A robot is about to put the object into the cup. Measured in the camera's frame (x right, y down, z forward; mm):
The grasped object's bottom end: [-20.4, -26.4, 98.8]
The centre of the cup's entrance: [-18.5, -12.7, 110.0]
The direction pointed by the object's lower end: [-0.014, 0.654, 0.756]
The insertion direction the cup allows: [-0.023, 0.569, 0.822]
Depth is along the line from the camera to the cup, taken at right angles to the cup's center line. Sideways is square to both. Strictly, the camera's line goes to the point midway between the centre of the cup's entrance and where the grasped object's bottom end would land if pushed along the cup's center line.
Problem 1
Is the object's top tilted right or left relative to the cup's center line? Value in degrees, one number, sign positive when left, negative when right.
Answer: -1

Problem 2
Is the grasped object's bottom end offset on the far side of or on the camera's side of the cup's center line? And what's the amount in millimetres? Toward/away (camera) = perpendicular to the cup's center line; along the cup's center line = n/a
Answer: 5 mm to the far side

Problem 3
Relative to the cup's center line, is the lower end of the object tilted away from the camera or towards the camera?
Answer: towards

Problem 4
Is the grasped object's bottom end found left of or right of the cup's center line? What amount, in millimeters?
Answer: 1 mm left
